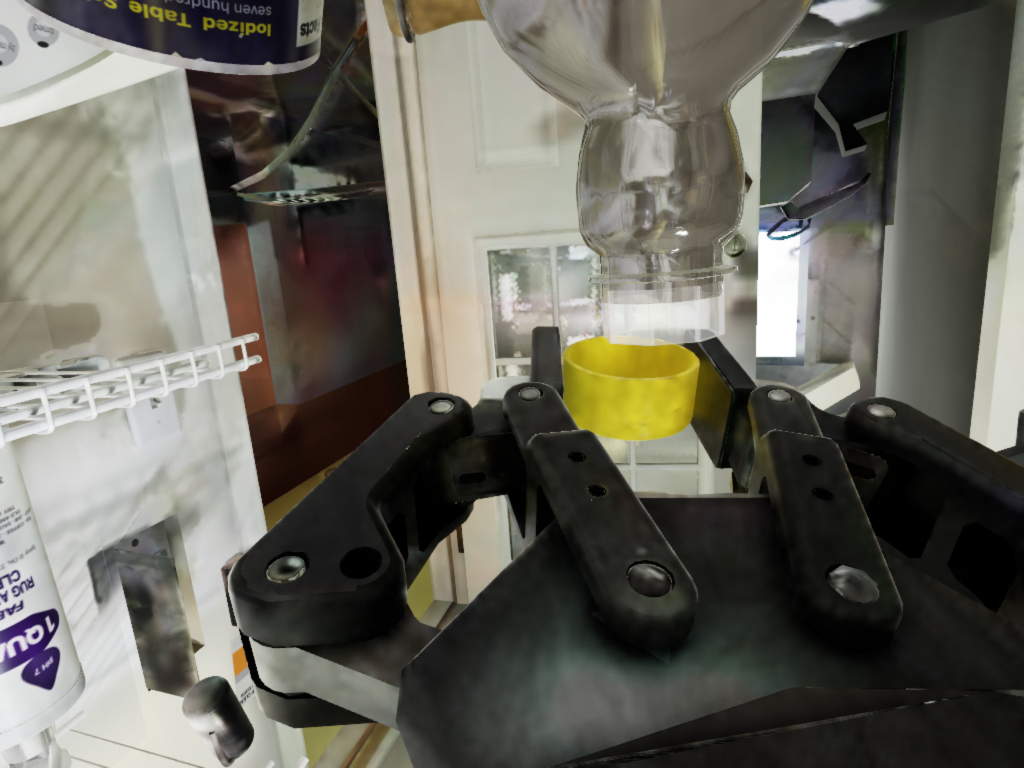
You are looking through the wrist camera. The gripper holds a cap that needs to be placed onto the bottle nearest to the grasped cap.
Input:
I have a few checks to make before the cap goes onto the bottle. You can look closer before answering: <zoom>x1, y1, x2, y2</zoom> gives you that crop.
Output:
<zoom>430, 220, 770, 560</zoom>
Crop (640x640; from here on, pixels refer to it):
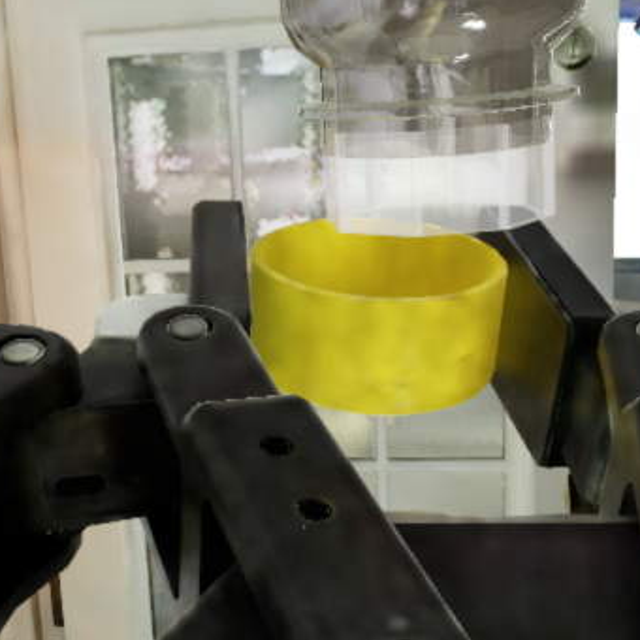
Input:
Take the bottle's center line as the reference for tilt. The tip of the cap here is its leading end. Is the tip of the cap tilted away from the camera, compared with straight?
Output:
No
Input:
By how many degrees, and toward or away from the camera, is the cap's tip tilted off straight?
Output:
9 degrees, toward the camera.
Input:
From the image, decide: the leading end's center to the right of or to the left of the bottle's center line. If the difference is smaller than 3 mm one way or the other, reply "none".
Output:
Left
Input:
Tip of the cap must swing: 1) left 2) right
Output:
1
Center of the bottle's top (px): (436, 218)
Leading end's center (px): (376, 255)
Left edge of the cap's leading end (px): (249, 246)
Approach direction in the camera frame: [-0.07, -0.97, -0.22]
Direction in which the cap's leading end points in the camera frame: [0.00, -0.93, -0.38]
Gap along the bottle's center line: 4.9 mm
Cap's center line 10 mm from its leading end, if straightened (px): (378, 326)
